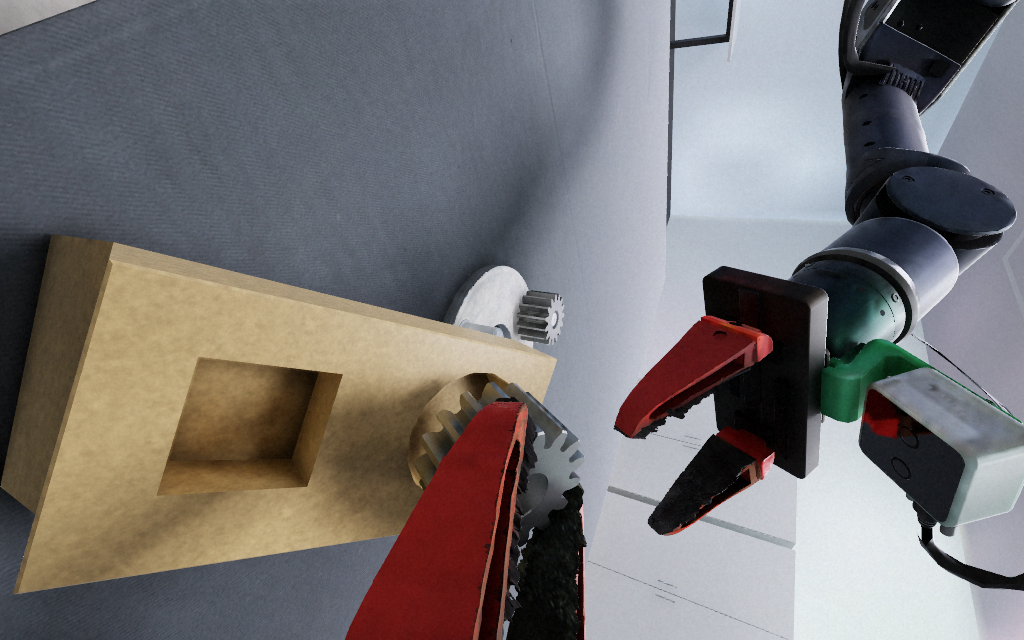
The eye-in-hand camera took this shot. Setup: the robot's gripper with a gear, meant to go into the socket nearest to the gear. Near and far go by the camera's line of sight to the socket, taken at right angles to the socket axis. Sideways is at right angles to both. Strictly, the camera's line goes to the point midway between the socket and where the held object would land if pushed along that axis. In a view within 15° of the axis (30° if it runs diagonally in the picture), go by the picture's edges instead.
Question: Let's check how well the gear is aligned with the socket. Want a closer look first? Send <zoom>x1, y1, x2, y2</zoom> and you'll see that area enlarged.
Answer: <zoom>330, 250, 610, 530</zoom>
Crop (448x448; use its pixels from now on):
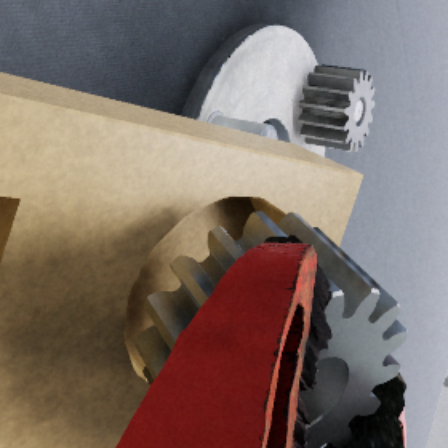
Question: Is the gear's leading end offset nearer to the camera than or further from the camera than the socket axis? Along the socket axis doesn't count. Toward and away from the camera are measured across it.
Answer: nearer
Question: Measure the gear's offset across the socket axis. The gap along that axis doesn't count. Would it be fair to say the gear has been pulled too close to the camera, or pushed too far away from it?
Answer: pulled
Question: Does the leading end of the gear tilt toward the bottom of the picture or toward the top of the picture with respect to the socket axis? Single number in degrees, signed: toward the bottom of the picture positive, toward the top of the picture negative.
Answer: -11
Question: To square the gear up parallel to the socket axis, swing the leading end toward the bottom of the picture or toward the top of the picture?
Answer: down
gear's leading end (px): (238, 304)
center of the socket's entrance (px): (220, 295)
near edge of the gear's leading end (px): (175, 256)
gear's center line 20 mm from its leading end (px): (295, 375)
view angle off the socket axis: 46°
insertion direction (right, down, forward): [-0.64, -0.25, 0.73]
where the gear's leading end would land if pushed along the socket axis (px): (211, 283)
